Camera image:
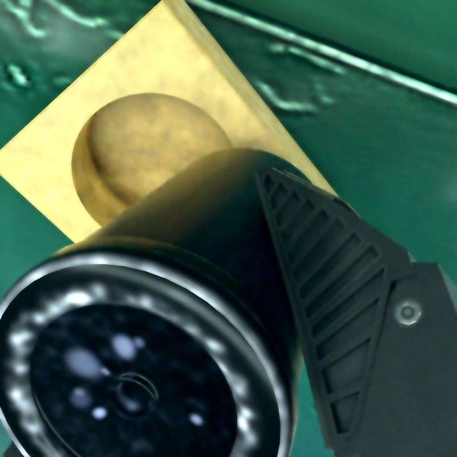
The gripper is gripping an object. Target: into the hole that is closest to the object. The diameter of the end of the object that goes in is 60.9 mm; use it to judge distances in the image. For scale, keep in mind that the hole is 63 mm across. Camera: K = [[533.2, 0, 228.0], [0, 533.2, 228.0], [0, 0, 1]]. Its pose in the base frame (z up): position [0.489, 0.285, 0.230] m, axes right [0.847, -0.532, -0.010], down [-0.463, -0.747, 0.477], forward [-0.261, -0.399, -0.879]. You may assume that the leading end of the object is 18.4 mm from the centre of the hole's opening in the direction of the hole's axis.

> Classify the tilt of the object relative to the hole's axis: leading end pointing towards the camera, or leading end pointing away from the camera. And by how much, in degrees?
away, 6°

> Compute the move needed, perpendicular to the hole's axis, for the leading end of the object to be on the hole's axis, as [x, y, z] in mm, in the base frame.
[-21.3, 29.0, 0.0]

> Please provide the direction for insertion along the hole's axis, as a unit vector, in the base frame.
[0.00, 0.00, -1.00]

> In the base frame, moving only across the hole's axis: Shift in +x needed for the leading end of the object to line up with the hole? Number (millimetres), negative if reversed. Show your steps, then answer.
Move right ≈ -35.0 mm, along [0.76, -0.65, 0.00]
Move away from the camera ≈ -8.2 mm, along [-0.65, -0.76, 0.00]
x: -35.0 × 0.76 + -8.2 × -0.65 = -21.3 mm
=> -21.3

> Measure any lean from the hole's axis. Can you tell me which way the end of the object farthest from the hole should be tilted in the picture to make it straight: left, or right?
Right

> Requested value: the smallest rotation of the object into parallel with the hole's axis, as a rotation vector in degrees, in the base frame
[14, 8, 0]

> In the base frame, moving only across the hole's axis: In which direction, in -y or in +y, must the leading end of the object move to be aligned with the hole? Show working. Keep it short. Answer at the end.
Move right ≈ -35.0 mm, along [0.76, -0.65, 0.00]
Move away from the camera ≈ -8.2 mm, along [-0.65, -0.76, 0.00]
y: -35.0 × -0.65 + -8.2 × -0.76 = 29.0 mm
=> +y

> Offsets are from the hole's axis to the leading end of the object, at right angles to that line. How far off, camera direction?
8.2 mm too far from the camera.
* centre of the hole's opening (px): (155, 176)
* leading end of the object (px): (244, 231)
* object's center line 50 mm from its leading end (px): (202, 293)
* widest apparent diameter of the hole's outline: 170 px
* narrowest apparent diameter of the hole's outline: 153 px
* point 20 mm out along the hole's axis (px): (147, 199)
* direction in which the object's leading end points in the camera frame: [0.25, -0.34, 0.91]
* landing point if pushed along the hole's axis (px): (243, 208)
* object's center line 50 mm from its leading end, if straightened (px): (247, 318)
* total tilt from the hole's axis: 16°
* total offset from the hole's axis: 35.9 mm
